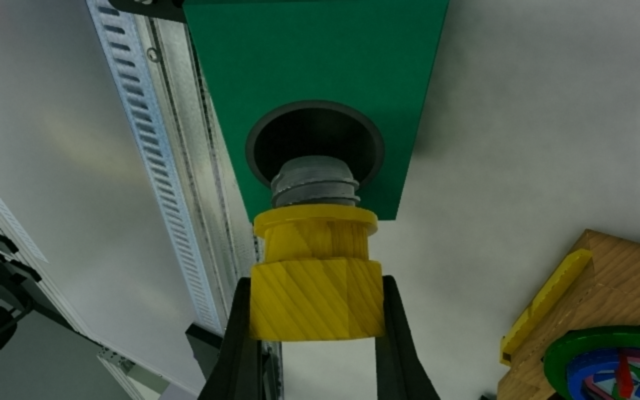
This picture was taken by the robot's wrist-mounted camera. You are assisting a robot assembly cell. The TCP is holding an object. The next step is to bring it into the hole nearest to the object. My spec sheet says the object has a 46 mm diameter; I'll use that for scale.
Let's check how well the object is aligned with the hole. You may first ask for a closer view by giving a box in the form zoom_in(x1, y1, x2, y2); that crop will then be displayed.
zoom_in(200, 50, 550, 400)
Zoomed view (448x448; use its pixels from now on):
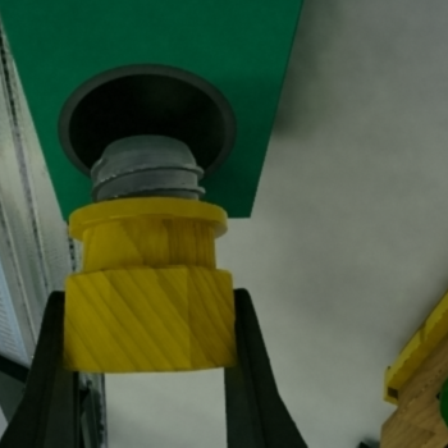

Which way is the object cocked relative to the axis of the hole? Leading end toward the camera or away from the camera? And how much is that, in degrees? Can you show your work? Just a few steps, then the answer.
If it were straight, the object would be seen about 46° from end-on
It's seen about 68° from end-on
Its tail end leans 68 - 46 = 22° away from the camera, so its leading end points toward the camera
So: 22° toward

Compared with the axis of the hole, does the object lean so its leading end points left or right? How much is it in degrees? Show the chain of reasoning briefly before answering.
Leading end at (146, 151)
50 mm back along its center line: (150, 319)
If it were straight, that would be at (145, 302)
The difference has a component of 5.2 px right
At about 3.87 px/mm, that's 5.2 / 3.87 = 1.3 mm
Its tail end leans asin(1.3 / 50) = 1° that way, so its leading end points left
So: 1° left
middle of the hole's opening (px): (147, 138)
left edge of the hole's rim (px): (69, 137)
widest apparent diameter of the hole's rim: 157 px
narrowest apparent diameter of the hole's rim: 113 px
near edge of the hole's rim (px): (147, 73)
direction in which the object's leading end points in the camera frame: [-0.02, -0.95, 0.30]
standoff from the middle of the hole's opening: 5.9 mm
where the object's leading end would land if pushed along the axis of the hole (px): (147, 138)
